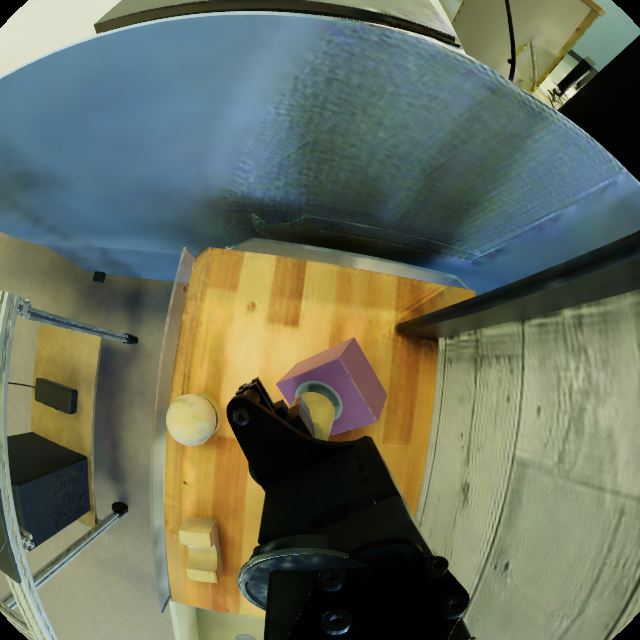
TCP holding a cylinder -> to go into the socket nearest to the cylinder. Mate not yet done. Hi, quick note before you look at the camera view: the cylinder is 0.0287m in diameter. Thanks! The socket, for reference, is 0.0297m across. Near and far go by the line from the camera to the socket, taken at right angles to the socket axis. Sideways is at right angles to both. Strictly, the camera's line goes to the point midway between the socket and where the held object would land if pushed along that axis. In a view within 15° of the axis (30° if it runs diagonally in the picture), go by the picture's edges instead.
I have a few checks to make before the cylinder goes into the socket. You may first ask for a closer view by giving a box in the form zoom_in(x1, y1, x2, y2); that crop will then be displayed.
zoom_in(270, 350, 370, 450)
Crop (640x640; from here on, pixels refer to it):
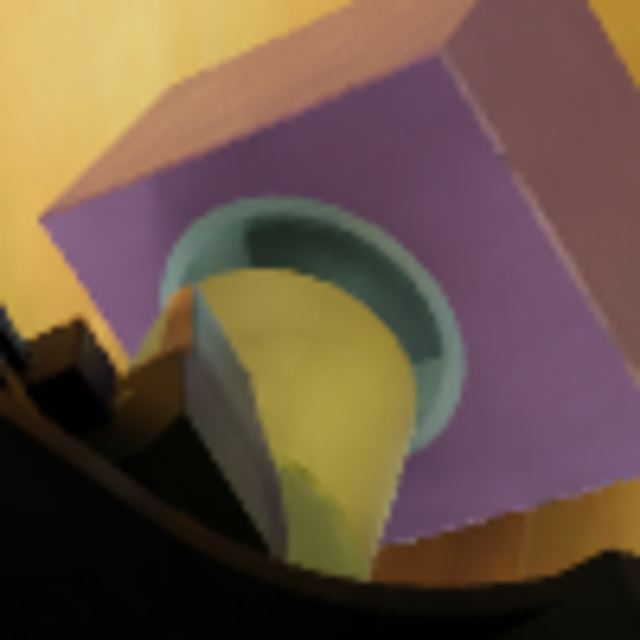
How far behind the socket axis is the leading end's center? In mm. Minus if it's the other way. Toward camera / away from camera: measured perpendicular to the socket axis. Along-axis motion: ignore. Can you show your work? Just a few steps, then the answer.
Leading end at [277, 391], socket at [308, 337]
Gap along the axis ≈ 7.1 mm
Pushed straight in, it lands at [303, 353]
Its miss has a component of 16.7 px away from the viewer
Scale that way ≈ 7.19 px/mm
Offset = 16.7 / 7.19 = 2.3 mm
Answer: 2.3
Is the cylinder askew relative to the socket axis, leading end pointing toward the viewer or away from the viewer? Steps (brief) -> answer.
If it were straight, the cylinder would be seen about 43° from end-on
It's seen about 35° from end-on
Its back end leans 43 - 35 = 8° toward the viewer, so its leading end points away from the viewer
Answer: away
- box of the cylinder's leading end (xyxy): [142, 268, 416, 505]
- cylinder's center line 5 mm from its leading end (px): [266, 417]
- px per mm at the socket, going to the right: 9.6
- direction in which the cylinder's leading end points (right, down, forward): [0.20, -0.25, 0.95]
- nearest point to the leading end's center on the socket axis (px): [282, 374]
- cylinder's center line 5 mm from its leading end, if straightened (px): [258, 419]
